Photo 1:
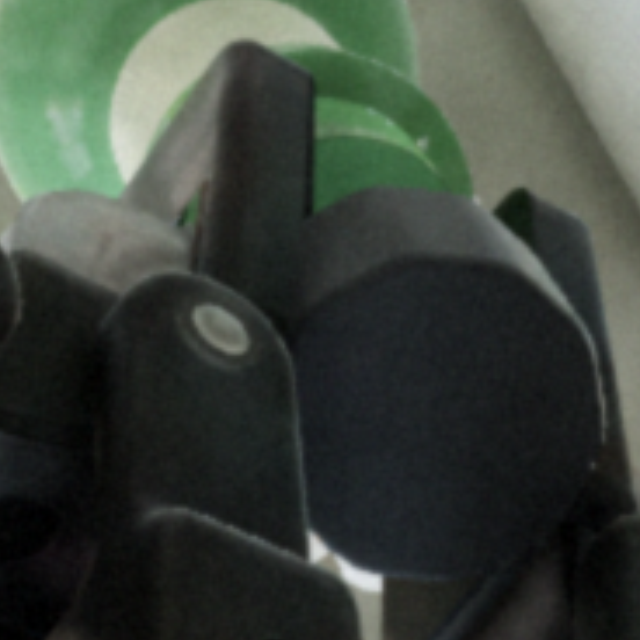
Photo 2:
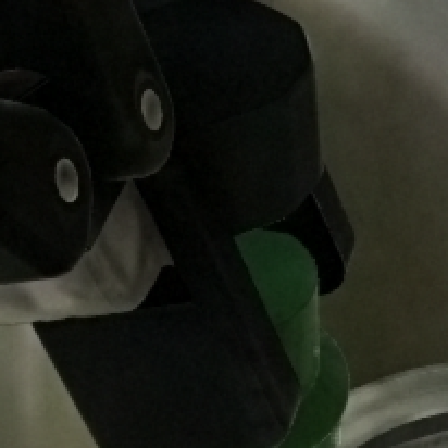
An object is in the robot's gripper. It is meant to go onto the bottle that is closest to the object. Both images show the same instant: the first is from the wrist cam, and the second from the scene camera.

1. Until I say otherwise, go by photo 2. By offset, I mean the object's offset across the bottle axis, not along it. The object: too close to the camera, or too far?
Too close
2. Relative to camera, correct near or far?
Far
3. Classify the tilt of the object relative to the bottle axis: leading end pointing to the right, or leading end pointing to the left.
Right
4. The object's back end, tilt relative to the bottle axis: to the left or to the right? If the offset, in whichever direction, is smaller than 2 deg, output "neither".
Left
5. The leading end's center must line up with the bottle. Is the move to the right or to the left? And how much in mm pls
Right, 1.1 mm
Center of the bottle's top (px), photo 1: [343, 266]
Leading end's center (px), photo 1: [396, 338]
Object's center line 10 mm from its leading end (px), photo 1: [420, 395]
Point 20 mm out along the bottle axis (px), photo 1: [397, 340]
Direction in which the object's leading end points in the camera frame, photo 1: [-0.11, -0.18, 0.98]
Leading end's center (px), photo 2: [212, 174]
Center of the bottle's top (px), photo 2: [222, 273]
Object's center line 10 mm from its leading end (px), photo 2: [202, 95]
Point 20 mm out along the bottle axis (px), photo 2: [224, 124]
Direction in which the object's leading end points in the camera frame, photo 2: [-0.01, 0.78, 0.62]
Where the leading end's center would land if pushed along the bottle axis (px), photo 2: [211, 282]
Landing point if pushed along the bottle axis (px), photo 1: [356, 284]
